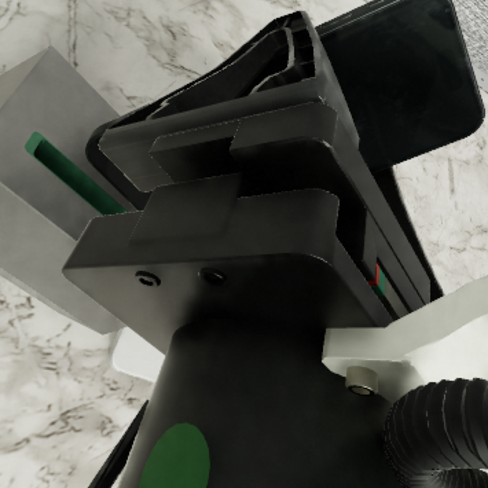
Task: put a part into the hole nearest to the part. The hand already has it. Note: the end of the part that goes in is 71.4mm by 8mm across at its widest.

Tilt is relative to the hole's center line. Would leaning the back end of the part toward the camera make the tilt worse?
No
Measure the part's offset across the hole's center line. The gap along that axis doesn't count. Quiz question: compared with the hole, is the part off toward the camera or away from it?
Away from it
